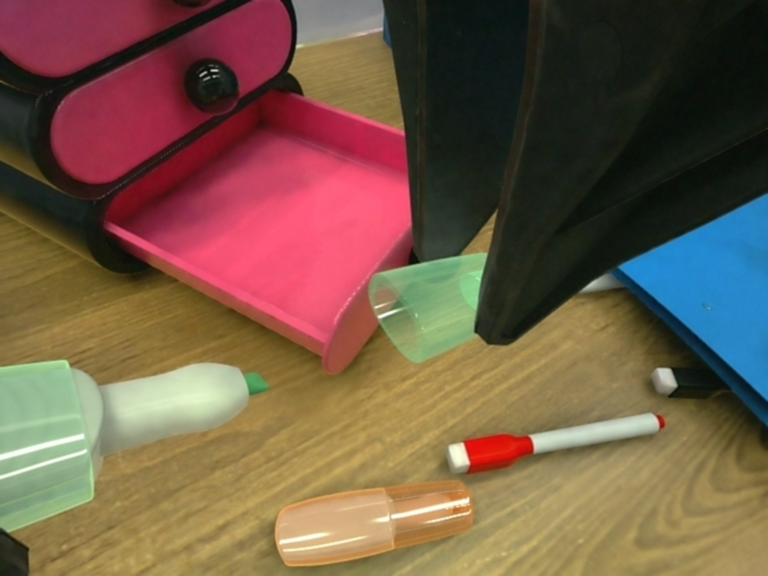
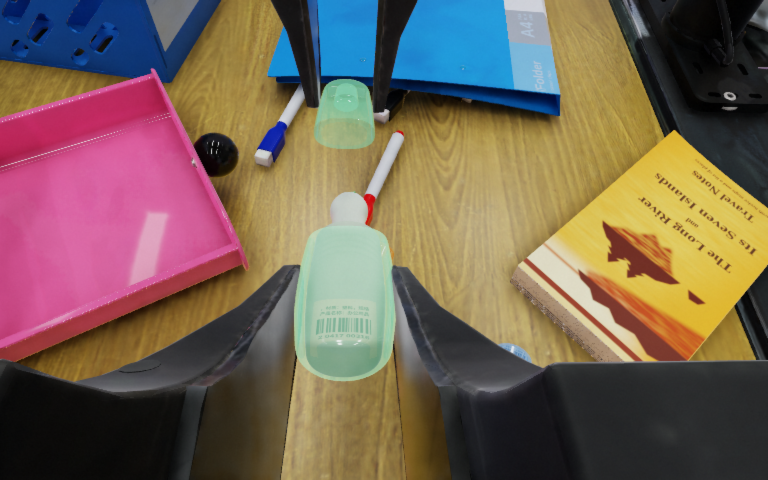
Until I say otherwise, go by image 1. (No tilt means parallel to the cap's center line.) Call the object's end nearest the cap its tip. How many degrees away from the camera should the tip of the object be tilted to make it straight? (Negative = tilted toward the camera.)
-8.7°

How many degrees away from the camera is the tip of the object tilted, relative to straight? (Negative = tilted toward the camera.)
8.7°

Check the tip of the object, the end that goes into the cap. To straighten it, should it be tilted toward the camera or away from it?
Toward the camera

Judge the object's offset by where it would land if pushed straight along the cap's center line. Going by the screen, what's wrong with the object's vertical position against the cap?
It's low

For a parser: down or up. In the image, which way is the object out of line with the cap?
down

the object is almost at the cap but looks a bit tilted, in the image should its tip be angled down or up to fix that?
its tip should be angled up.
